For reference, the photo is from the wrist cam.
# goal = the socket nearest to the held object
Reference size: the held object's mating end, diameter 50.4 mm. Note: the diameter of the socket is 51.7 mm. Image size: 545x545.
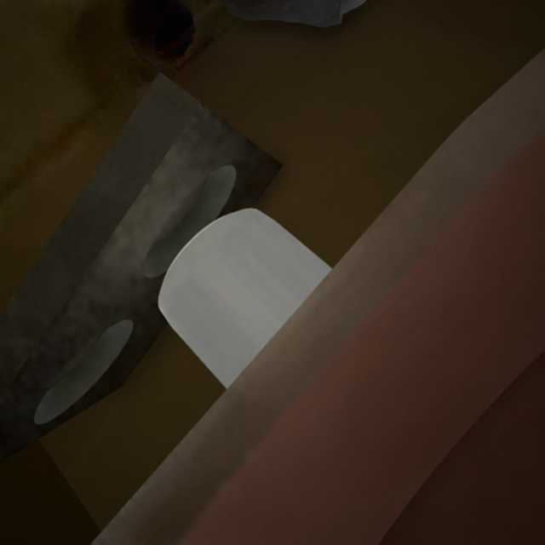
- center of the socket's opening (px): [191, 223]
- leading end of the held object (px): [208, 258]
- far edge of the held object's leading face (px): [226, 272]
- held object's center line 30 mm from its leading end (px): [268, 316]
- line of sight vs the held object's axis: 67°
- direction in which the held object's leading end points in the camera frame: [-0.70, -0.65, 0.30]
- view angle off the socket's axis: 74°
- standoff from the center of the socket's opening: 15 mm
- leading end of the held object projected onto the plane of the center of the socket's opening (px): [174, 231]
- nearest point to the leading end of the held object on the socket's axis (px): [223, 248]
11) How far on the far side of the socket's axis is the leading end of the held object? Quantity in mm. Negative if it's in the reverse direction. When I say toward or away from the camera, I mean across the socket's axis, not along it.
-10
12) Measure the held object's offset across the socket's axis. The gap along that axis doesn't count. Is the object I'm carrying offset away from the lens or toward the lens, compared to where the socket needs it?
It's offset toward the lens.
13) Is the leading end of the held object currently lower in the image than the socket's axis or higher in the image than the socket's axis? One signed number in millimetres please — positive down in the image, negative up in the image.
6
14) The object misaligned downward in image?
Yes
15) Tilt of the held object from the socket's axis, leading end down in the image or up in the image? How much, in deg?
up, 5°
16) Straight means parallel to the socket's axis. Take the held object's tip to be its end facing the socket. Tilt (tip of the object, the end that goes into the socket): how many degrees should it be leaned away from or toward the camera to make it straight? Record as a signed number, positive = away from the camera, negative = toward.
-12°
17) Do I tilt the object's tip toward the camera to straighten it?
Yes.
